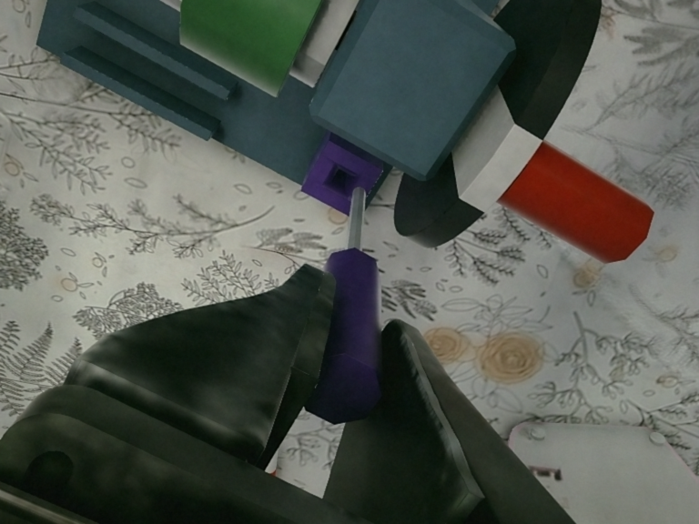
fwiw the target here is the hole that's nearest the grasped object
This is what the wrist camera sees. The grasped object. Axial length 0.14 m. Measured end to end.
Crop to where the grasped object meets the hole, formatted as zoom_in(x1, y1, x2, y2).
zoom_in(290, 130, 420, 260)
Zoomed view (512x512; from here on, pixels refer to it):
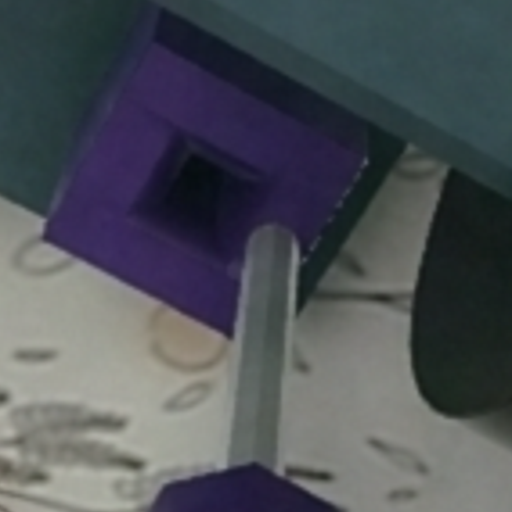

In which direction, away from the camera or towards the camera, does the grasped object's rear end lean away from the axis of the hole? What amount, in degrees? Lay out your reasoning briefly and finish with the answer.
If it were straight, the grasped object would be seen about 23° from end-on
It's seen about 16° from end-on
Its rear end leans 23 - 16 = 7° towards the camera, so its leading end points away from the camera
So: 7° towards

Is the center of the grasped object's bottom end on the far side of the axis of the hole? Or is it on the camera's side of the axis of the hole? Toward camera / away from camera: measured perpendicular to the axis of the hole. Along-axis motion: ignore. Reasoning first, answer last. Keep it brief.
Leading end at (273, 242), hole at (201, 200)
Gap along the axis ≈ 5.0 mm
Pushed straight in, it lands at (275, 224)
Its miss has a component of 13.3 px away from the camera
Scale that way ≈ 8.64 px/mm
Offset = 13.3 / 8.64 = 1.5 mm
So: Far side

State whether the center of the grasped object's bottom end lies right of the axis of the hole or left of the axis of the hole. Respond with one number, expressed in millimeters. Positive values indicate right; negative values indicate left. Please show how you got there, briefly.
Leading end at (273, 242), hole at (201, 200)
Gap along the axis ≈ 5.0 mm
Pushed straight in, it lands at (275, 224)
Its miss has a component of 75.9 px right
Scale that way ≈ 9.35 px/mm
Offset = 75.9 / 9.35 = 8.1 mm
So: 8.1

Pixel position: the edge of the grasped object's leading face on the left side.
(250, 239)

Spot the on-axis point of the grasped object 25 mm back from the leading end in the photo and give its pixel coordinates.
(265, 314)

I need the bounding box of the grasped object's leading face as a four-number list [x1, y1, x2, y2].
[250, 220, 296, 264]

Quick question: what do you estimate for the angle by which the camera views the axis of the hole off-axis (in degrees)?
23

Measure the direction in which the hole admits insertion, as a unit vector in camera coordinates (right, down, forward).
[0.05, -0.50, 0.86]
